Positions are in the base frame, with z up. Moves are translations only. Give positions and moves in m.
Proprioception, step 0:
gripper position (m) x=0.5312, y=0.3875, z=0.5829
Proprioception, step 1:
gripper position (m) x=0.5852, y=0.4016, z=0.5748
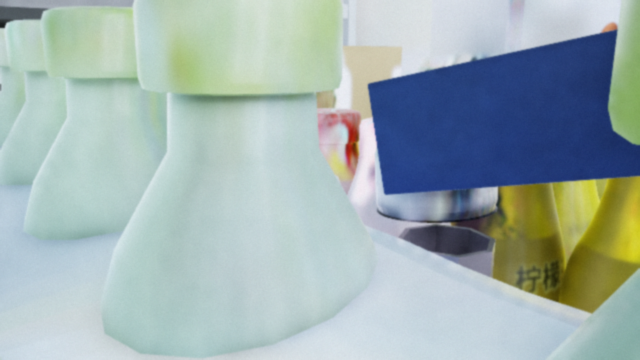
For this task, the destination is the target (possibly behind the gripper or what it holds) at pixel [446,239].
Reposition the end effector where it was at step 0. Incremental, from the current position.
x=-0.0540, y=-0.0141, z=0.0081
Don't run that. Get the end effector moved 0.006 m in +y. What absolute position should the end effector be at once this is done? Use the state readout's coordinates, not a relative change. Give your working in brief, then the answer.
Now at x=0.5852, y=0.4016, z=0.5748
Move by x=0.0000, y=0.0060, z=0.0000
x: 0.5852 + 0.0000 = 0.5852
y: 0.4016 + 0.0060 = 0.4076
z: 0.5748 + 0.0000 = 0.5748
Answer: x=0.5852, y=0.4076, z=0.5748
